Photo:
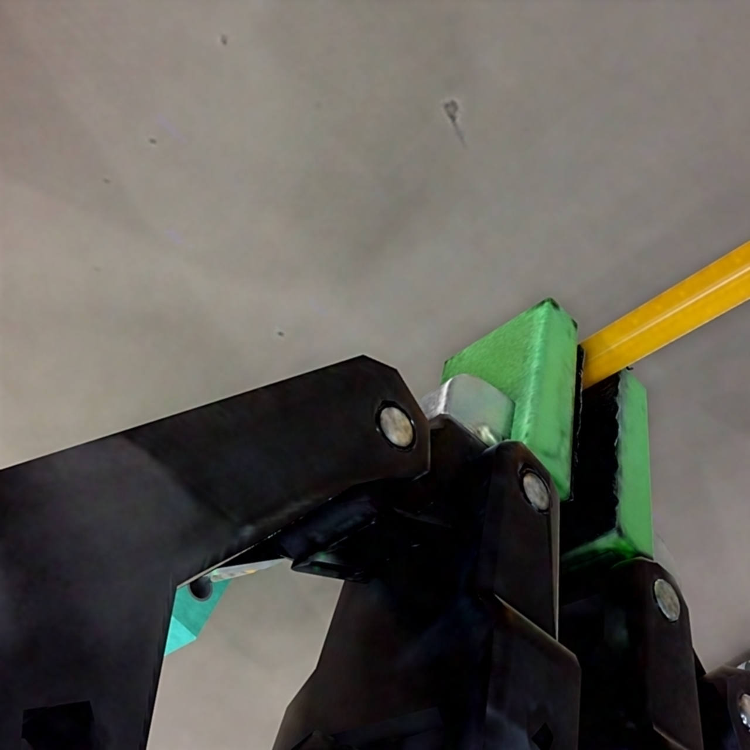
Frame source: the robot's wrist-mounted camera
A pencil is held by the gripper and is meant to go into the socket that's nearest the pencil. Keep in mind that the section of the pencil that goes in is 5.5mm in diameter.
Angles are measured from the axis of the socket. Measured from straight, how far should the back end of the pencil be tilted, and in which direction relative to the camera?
5°, away from the camera
